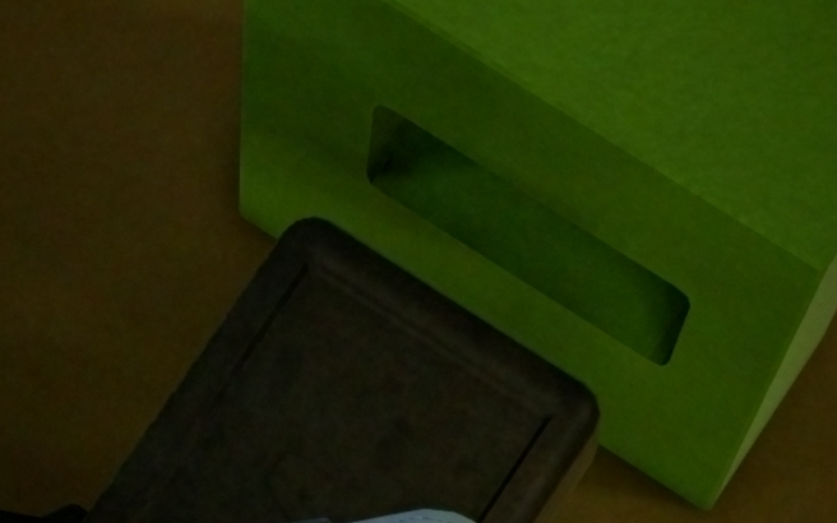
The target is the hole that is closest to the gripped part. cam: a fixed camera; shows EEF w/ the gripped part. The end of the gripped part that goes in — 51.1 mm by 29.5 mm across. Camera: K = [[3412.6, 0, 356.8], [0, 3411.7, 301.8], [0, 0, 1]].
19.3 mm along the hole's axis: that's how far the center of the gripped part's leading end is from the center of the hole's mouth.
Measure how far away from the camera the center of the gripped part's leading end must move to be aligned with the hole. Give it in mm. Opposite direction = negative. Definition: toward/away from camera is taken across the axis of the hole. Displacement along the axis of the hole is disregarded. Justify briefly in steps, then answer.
Leading end at [460, 318], hole at [523, 237]
Gap along the axis ≈ 19.3 mm
Pushed straight in, it lands at [534, 212]
Its miss has a component of 27.2 px towards the camera
Scale that way ≈ 2.44 px/mm
Offset = 27.2 / 2.44 = 11.1 mm
Final answer: +11.1
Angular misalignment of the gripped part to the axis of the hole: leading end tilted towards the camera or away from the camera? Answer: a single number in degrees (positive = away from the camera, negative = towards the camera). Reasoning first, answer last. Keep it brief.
If it were straight, the gripped part would be seen about 72° from end-on
It's seen about 81° from end-on
Its tail end leans 81 - 72 = 9° away from the camera, so its leading end points towards the camera
Final answer: -9
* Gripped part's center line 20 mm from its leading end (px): [381, 436]
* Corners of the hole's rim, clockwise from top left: [374, 98], [693, 298], [665, 370], [365, 181]
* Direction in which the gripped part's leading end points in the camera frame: [0.56, -0.82, 0.15]
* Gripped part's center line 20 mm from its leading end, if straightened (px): [381, 431]
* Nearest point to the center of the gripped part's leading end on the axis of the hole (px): [450, 342]
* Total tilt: 9°
